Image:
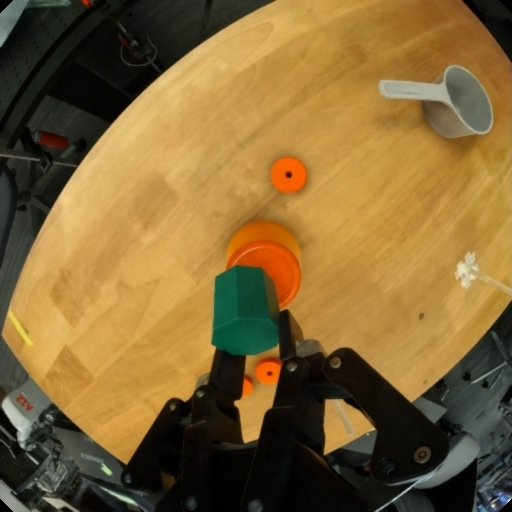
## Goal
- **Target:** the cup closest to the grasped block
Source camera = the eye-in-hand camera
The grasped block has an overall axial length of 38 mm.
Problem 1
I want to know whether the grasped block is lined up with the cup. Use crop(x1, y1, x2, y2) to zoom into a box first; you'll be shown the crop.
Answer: crop(140, 190, 330, 380)
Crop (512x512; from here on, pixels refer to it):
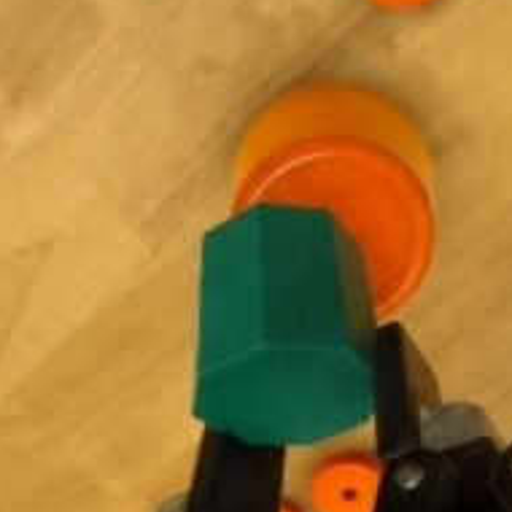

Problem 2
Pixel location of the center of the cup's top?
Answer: [331, 243]

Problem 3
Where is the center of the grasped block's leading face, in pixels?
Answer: [278, 263]

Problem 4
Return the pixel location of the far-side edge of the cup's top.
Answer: [318, 331]

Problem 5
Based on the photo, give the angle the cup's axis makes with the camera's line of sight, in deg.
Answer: 17 deg

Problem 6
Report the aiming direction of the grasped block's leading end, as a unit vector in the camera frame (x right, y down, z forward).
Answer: [-0.09, -0.63, 0.77]

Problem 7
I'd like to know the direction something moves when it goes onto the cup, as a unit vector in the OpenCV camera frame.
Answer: [0.04, -0.19, 0.98]

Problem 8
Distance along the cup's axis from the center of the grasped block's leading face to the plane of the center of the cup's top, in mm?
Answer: Can't tell exactly from this far: roughly 7 to 26 mm. A closer look would settle it.

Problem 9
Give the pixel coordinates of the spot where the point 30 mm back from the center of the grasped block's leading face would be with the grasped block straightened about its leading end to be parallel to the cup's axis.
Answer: [265, 312]

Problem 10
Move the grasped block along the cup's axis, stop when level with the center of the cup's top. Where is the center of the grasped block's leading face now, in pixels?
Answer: [285, 236]

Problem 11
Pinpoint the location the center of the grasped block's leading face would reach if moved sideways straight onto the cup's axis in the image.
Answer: [330, 271]

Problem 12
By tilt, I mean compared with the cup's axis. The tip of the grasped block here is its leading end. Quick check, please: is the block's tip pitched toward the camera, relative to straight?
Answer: Yes

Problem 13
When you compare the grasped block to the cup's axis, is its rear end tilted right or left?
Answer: Right

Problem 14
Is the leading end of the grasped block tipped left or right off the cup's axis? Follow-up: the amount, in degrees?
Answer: Left, 11 deg

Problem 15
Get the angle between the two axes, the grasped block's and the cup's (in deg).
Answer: 29 deg
